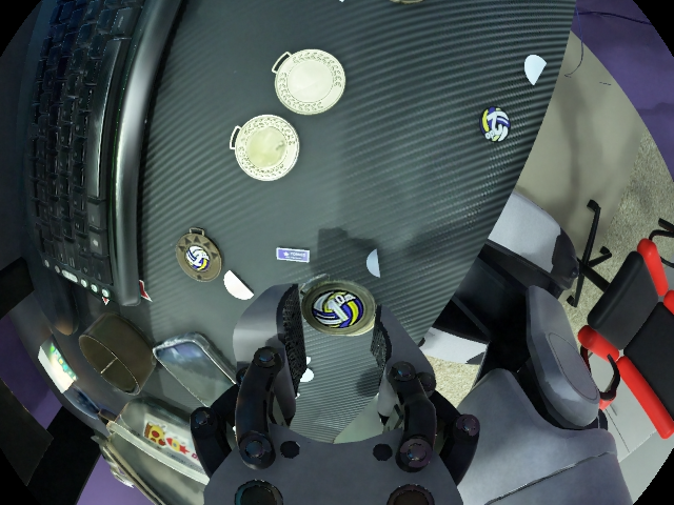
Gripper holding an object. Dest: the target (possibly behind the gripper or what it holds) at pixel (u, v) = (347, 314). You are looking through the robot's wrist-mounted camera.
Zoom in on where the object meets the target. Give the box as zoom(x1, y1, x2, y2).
zoom(240, 160, 450, 370)
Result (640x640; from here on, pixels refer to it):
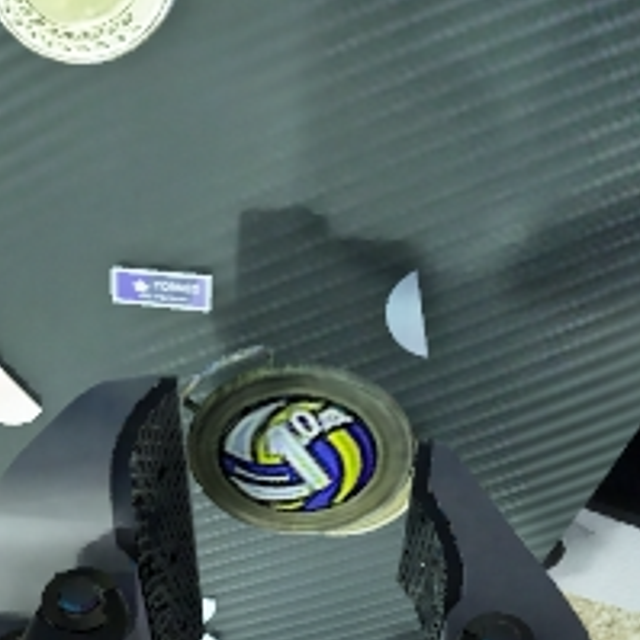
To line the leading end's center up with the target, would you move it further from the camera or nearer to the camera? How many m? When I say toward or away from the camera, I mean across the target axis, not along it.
further, 0.0295 m
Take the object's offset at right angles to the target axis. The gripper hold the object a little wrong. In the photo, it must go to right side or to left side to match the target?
Right side
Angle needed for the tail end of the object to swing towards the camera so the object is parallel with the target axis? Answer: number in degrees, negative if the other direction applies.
4.7
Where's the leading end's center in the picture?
[293, 444]
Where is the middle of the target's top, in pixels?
[329, 469]
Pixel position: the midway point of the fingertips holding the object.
[301, 453]
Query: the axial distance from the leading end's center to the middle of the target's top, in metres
0.0304 m
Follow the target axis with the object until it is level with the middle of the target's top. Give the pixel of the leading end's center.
[300, 355]
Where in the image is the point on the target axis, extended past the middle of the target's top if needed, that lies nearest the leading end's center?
[327, 565]
